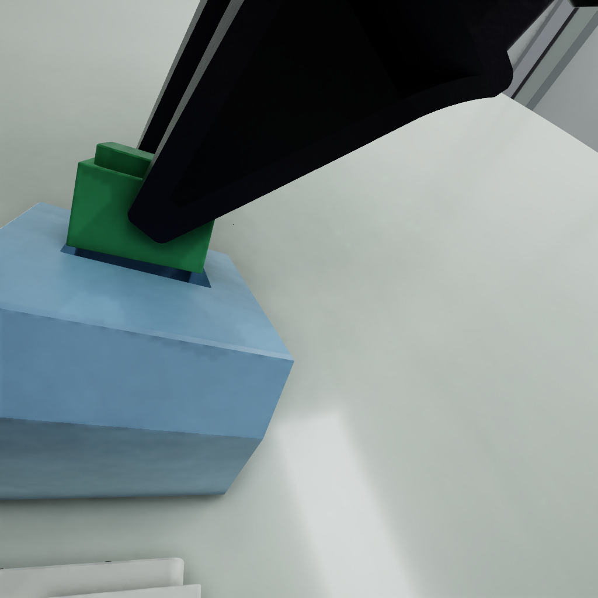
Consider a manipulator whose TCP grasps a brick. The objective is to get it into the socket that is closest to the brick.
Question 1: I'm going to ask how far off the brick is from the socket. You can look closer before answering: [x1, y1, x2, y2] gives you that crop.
[0, 80, 320, 400]
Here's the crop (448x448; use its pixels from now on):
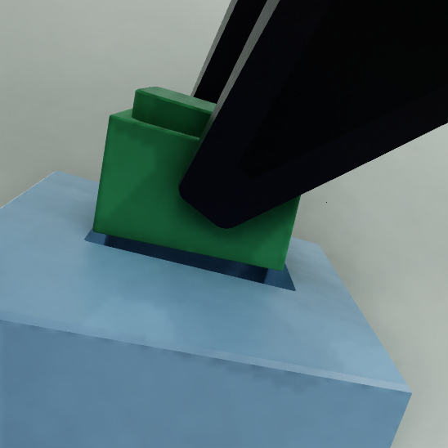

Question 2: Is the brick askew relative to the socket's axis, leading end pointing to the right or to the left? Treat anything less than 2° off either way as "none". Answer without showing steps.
Right

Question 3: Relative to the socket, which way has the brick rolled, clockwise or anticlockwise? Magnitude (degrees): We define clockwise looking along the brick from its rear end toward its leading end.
Clockwise, 3°

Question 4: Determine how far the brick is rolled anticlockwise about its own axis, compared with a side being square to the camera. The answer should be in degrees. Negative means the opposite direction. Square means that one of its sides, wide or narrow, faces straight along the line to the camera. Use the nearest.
-1
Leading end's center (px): (199, 230)
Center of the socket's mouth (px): (199, 240)
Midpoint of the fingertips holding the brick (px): (191, 189)
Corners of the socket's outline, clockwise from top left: (114, 196), (276, 241), (296, 291), (83, 240)
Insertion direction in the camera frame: [-0.35, 0.90, 0.25]
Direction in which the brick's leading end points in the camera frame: [-0.30, 0.91, 0.28]
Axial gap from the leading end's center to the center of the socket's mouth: 2 mm
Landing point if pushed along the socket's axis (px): (197, 238)
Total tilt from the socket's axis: 4°
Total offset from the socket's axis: 2 mm
